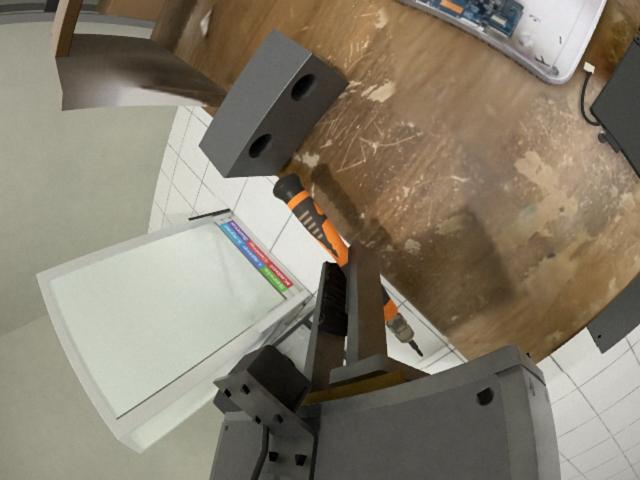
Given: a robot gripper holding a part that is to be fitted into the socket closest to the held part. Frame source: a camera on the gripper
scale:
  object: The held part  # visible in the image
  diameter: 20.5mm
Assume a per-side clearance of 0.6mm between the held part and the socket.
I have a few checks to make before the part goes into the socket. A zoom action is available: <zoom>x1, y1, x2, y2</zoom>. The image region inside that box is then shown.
<zoom>180, 120, 380, 320</zoom>
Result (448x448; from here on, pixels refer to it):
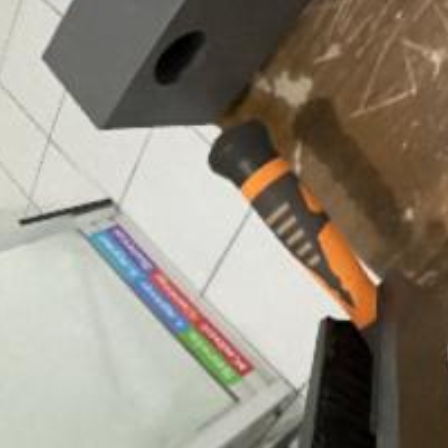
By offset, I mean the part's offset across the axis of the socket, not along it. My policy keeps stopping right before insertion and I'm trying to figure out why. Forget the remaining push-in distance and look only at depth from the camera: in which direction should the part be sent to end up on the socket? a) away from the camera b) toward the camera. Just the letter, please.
a
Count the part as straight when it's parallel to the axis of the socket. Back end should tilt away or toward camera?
toward
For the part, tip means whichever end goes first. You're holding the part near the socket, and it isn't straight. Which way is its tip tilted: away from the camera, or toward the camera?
toward
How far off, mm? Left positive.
5.3 mm
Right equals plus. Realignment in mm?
5.3 mm
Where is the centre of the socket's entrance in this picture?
(182, 58)
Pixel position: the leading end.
(226, 131)
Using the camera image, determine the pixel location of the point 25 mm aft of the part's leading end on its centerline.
(280, 198)
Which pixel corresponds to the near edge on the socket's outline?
(169, 44)
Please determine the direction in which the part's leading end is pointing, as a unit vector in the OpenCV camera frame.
[-0.62, -0.78, 0.01]
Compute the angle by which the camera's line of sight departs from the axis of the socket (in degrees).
59
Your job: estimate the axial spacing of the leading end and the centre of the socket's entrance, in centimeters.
3.02
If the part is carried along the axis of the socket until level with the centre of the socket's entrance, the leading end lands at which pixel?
(165, 65)
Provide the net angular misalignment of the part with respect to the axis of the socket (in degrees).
9
